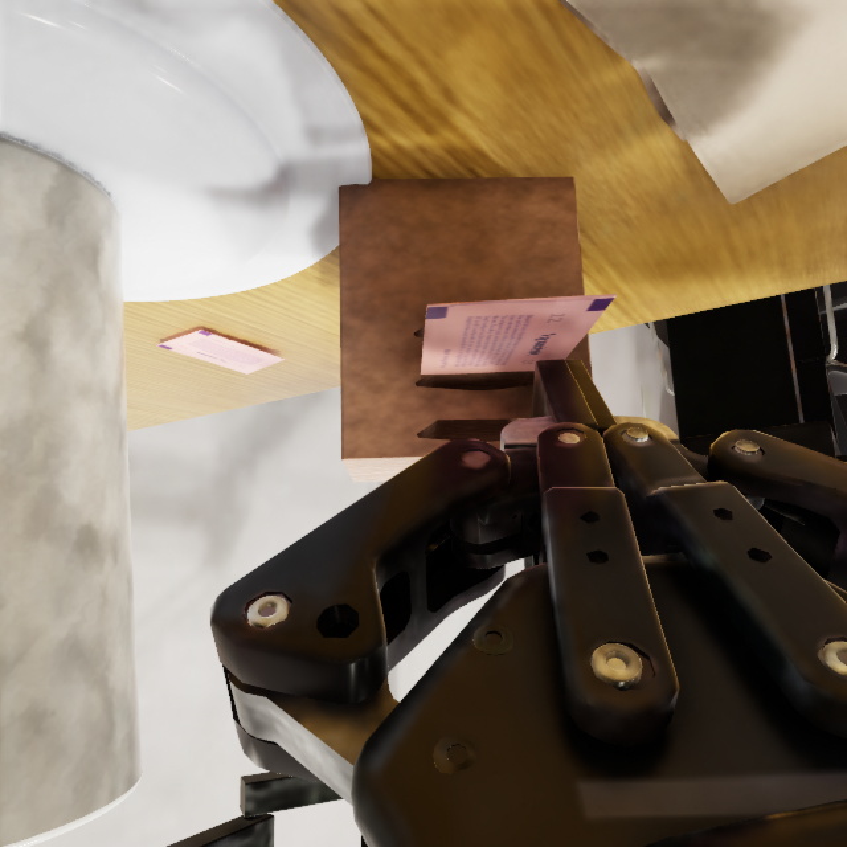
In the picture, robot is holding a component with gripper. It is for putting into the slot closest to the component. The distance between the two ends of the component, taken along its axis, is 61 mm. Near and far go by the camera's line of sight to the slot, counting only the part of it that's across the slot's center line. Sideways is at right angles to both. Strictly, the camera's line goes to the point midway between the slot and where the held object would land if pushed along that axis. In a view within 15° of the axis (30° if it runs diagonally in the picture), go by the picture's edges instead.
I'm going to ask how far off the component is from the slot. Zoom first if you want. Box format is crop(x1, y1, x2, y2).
crop(330, 200, 570, 440)
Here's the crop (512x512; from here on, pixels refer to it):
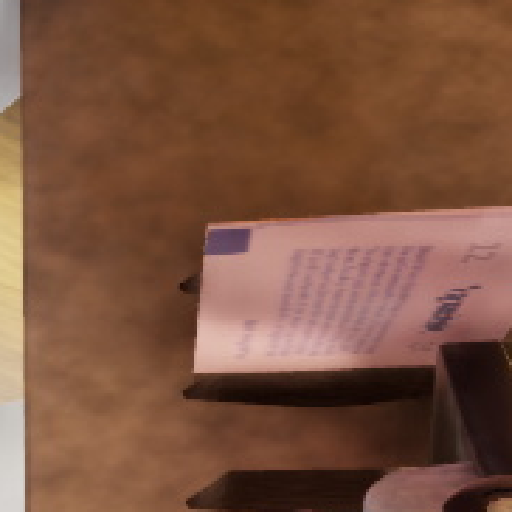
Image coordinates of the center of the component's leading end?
[338, 368]
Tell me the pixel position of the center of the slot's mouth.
[334, 384]
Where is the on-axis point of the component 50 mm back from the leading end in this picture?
[394, 252]
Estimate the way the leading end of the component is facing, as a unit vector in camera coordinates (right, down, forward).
[0.00, 0.13, 0.99]
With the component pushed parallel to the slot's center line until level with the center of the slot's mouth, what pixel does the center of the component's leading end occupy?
[331, 383]
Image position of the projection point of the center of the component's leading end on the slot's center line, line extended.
[341, 368]
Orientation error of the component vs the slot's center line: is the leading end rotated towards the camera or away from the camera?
Away
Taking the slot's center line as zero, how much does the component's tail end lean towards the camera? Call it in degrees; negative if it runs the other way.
5
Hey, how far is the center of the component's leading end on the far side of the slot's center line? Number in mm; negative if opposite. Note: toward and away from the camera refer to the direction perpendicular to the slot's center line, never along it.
-0.2
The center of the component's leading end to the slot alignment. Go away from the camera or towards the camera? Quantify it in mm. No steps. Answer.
Away, 0.2 mm
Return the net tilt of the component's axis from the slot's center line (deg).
5°
